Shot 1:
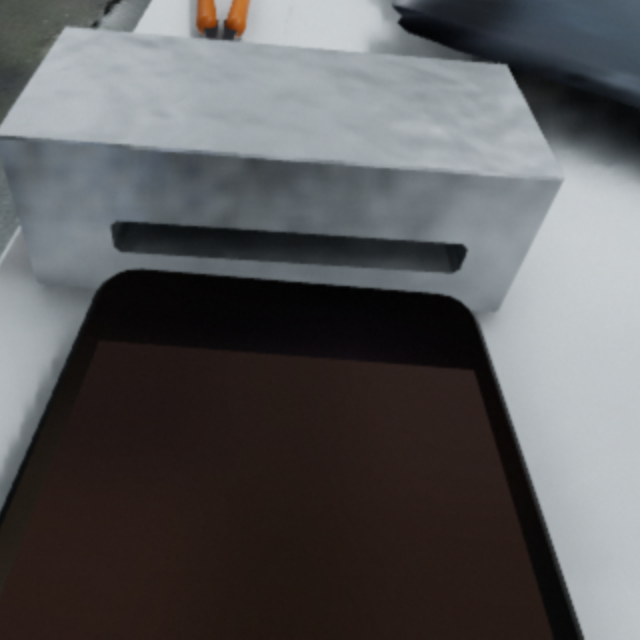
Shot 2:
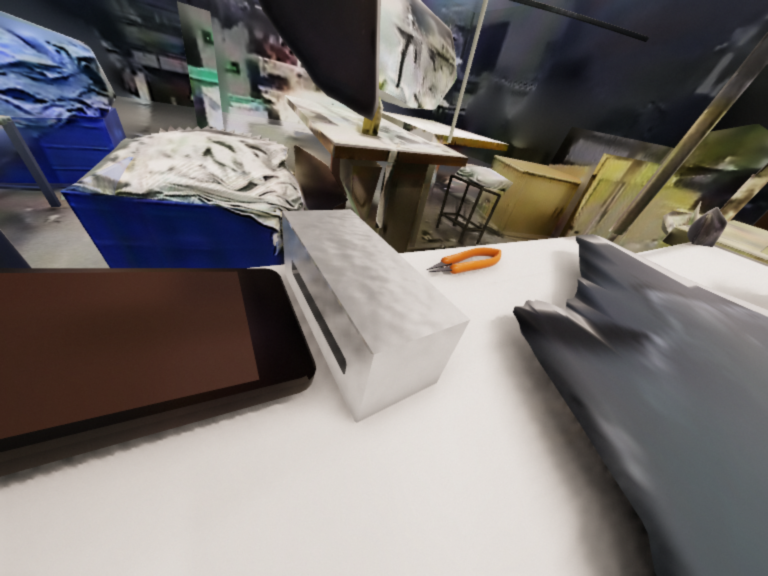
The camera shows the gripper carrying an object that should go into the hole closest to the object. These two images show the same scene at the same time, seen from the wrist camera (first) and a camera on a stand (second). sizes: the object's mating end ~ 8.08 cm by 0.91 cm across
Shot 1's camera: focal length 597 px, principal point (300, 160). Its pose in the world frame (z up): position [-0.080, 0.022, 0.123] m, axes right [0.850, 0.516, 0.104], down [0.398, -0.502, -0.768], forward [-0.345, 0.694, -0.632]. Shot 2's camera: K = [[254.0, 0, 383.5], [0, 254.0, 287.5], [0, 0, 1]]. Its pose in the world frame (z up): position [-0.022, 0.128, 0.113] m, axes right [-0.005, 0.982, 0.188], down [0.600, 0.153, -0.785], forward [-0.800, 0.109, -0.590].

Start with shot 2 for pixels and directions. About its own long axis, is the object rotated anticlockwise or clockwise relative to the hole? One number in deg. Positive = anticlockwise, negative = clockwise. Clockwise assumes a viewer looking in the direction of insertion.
-0.3
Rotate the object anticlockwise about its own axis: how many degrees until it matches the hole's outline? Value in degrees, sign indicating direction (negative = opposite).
0.3
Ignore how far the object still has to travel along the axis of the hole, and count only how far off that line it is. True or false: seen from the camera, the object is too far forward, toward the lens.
False
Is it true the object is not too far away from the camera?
No
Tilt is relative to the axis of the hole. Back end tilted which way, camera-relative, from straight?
Toward the camera.
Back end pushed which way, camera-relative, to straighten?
Away from the camera.
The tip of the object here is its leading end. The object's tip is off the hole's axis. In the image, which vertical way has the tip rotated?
Down
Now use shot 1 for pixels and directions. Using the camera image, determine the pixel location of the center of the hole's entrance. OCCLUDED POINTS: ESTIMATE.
(291, 248)
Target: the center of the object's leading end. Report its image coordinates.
(289, 291)
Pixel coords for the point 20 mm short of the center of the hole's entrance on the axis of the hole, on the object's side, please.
(289, 320)
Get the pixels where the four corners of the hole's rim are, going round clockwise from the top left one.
(109, 220), (470, 244), (458, 273), (114, 251)
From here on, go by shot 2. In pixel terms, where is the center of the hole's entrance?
(313, 307)
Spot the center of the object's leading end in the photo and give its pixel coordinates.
(294, 317)
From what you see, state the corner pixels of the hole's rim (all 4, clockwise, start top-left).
(291, 258), (347, 361), (344, 376), (291, 272)
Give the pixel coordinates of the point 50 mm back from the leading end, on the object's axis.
(166, 330)
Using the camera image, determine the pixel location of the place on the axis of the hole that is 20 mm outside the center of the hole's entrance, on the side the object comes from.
(272, 316)
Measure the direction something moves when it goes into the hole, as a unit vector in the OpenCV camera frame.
[0.84, -0.18, 0.51]
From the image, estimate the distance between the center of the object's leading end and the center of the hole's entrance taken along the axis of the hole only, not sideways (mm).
10 mm
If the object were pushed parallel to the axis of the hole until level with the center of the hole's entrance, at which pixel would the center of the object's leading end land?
(313, 312)
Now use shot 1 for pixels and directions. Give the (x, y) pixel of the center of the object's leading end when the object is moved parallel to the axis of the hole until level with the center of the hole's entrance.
(290, 258)
